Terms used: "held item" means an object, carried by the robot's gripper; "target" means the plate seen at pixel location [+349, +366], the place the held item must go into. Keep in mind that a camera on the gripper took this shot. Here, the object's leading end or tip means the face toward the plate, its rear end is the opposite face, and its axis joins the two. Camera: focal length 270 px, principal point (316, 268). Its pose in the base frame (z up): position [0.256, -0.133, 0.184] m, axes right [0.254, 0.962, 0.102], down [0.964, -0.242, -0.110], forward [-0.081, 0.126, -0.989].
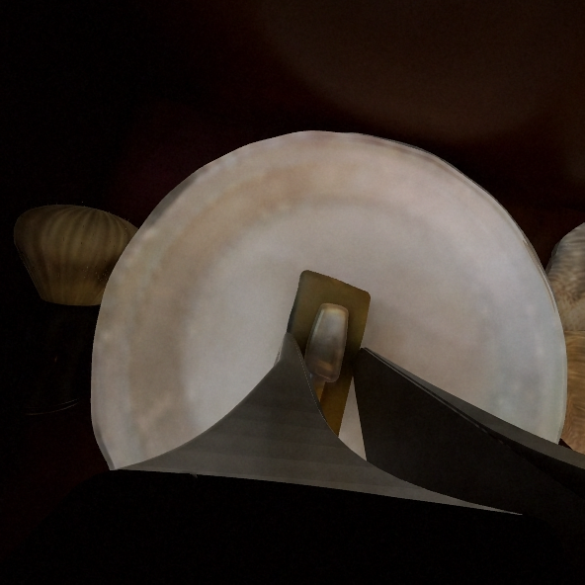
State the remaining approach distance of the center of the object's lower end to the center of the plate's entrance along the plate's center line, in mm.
26.0 mm
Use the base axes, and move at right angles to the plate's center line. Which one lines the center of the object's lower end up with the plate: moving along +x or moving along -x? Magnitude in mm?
14.5 mm +x
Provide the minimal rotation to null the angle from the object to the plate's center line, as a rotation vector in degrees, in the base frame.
[2, -11, 0]
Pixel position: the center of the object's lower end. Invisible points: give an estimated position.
(318, 359)
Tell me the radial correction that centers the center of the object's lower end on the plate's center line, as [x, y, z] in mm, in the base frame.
[14.5, 16.4, 0.0]
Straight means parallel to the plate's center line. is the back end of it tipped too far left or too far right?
right
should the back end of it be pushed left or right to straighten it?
left
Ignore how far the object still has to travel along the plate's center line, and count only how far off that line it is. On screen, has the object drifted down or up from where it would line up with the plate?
Up
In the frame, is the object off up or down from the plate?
up
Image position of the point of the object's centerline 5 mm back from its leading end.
(321, 363)
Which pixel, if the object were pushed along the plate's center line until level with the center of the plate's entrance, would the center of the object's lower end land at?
(313, 348)
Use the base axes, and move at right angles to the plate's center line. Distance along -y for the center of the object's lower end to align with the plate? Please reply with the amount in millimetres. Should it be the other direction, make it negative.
-16.4
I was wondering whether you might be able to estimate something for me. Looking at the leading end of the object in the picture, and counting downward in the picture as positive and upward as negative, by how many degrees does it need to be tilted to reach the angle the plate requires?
+10°
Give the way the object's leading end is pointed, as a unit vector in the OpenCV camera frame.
[-0.18, -0.06, 0.98]
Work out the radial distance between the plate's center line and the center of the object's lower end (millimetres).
21.9
